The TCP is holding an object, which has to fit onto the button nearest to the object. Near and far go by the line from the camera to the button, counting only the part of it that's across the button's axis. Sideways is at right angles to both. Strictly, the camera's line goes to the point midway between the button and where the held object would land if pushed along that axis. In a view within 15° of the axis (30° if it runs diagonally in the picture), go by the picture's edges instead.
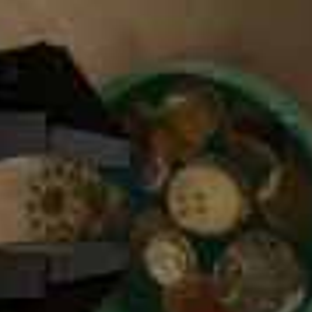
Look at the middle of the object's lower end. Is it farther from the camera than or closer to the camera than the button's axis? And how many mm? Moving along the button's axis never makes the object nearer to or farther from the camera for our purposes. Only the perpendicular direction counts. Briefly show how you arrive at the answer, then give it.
Leading end at (77,204), button at (102,207)
Gap along the axis ≈ 14.1 mm
Pushed straight on, it lands at (101,190)
Its miss has a component of 6.6 px closer to the camera
Scale that way ≈ 2.92 px/mm
Offset = 6.6 / 2.92 = 2.3 mm
Final answer: closer, 2.3 mm

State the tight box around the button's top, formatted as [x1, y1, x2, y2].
[76, 177, 130, 236]

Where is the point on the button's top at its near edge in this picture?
(126,194)

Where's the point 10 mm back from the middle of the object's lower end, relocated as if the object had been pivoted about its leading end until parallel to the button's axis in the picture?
(57,215)
